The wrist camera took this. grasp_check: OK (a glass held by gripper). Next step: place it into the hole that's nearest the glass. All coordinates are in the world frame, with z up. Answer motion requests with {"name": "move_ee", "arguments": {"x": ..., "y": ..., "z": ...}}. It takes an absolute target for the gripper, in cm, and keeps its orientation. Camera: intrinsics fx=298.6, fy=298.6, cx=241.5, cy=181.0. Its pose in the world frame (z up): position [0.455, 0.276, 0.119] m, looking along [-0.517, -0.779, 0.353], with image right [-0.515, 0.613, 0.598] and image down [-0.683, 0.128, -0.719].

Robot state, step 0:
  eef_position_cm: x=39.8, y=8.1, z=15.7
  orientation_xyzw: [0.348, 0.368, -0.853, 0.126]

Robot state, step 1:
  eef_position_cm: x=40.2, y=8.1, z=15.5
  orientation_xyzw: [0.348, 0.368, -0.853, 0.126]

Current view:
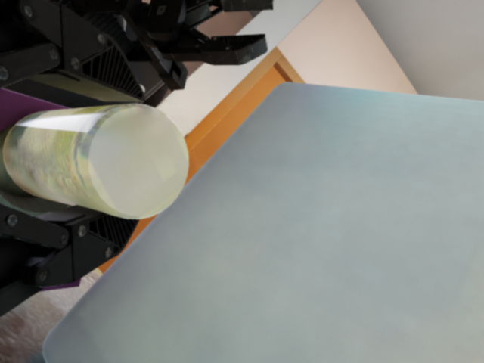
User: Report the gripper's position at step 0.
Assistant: x=39.8, y=8.1, z=15.7

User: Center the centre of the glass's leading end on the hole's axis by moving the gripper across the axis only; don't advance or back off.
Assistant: {"name": "move_ee", "arguments": {"x": 39.5, "y": 8.0, "z": 14.2}}
